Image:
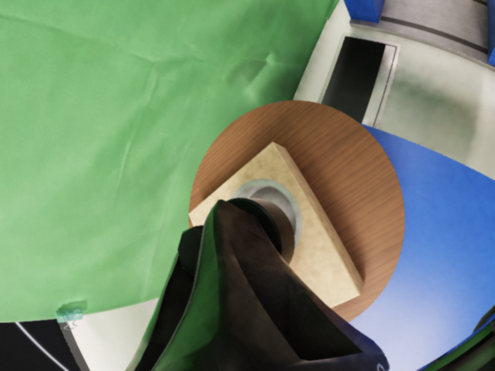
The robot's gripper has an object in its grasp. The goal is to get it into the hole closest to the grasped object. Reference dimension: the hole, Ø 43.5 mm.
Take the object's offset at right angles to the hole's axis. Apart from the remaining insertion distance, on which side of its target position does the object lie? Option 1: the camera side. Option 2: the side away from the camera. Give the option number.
1
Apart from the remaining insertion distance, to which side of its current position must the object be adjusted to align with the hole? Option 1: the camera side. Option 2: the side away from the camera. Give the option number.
2
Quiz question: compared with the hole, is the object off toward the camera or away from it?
Toward it
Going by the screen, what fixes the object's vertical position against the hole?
Bring it higher
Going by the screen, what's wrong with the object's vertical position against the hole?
It's low
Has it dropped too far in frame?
Yes
